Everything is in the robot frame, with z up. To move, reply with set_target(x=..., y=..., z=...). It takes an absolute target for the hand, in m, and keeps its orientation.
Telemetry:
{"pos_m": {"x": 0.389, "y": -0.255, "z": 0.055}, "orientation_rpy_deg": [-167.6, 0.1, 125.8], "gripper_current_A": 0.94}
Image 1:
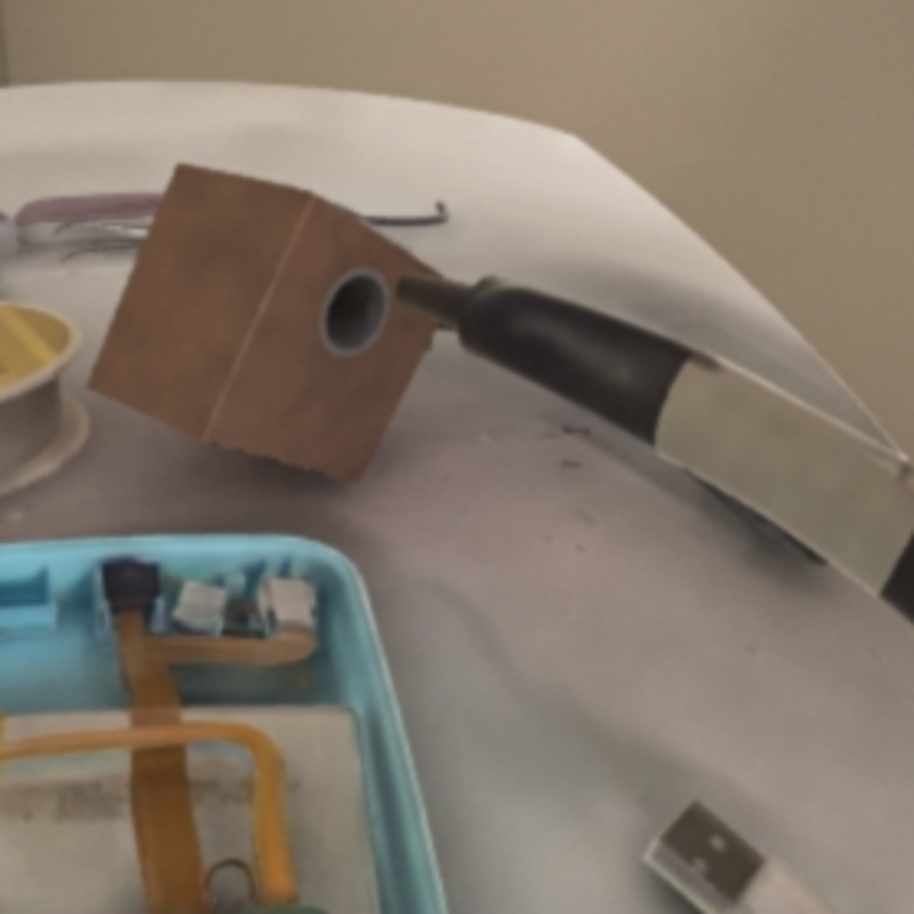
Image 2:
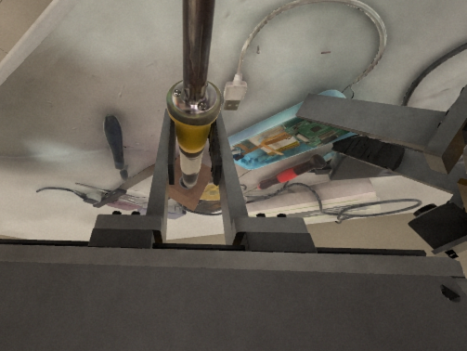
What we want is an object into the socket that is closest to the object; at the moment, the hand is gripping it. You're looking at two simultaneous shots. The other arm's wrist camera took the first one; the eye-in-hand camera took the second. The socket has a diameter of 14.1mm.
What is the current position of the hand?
{"x": 0.389, "y": -0.255, "z": 0.055}
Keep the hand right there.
set_target(x=0.389, y=-0.255, z=0.055)
